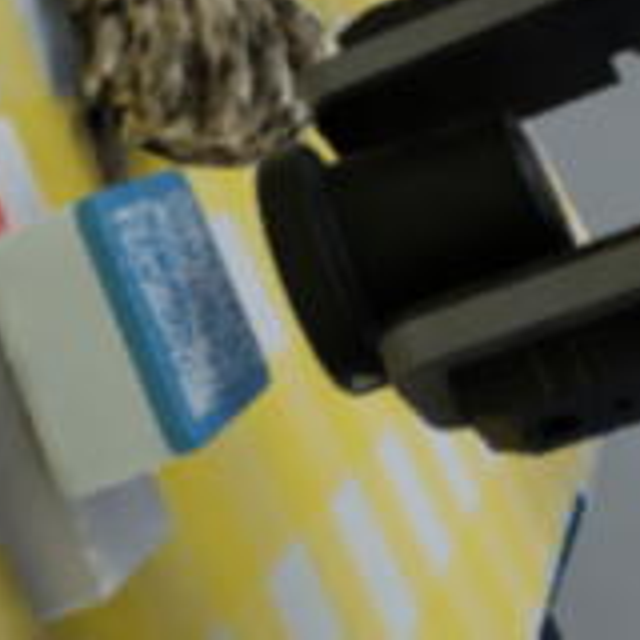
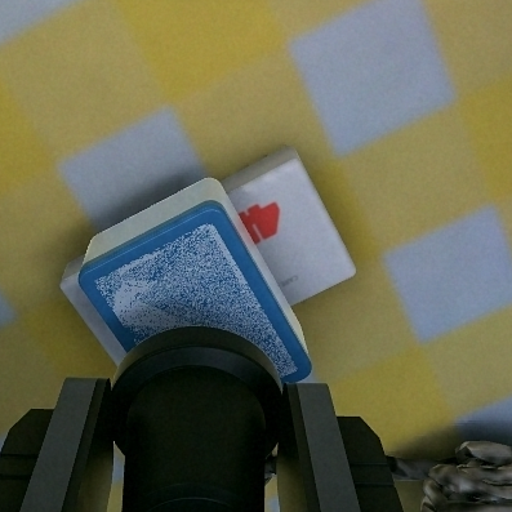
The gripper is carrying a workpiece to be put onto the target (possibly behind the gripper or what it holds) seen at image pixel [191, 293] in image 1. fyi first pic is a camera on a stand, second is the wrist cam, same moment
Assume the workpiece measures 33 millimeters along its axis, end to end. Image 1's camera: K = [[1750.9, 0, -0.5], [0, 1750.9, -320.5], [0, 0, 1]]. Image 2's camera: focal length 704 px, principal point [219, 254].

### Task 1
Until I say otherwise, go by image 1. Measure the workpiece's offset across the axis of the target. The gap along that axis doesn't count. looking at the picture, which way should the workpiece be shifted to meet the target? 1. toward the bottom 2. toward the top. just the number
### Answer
2
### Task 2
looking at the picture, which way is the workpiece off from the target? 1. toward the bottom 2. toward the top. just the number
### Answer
1
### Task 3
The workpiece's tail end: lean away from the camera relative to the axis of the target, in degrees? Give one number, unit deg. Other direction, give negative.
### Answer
1
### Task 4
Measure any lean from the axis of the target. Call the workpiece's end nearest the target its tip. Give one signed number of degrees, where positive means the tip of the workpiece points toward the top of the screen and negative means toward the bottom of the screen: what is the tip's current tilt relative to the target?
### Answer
2
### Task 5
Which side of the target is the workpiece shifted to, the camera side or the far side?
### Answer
The far side, 5.5 mm.
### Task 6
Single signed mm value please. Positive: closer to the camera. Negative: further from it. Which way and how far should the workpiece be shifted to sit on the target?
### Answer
5.5
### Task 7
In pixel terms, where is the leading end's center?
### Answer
[304, 275]
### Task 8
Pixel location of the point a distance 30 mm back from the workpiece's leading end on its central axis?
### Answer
[524, 193]
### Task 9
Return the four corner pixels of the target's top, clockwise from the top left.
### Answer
[92, 190], [183, 163], [277, 382], [201, 455]
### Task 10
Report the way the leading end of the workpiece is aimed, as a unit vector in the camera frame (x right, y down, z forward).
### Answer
[-0.88, 0.42, 0.23]
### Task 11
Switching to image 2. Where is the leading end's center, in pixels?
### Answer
[196, 395]
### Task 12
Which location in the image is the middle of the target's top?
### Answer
[199, 327]
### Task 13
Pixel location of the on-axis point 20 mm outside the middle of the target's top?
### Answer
[199, 387]
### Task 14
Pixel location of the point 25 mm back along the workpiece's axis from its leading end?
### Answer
[193, 499]
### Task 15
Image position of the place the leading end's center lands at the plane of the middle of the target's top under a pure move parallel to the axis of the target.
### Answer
[196, 355]
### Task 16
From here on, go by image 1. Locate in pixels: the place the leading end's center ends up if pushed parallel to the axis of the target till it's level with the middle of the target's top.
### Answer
[212, 314]
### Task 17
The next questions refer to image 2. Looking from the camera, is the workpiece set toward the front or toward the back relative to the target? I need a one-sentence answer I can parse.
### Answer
It is set toward the back.
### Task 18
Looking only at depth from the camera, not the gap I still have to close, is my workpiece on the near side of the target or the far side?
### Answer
It's on the far side.
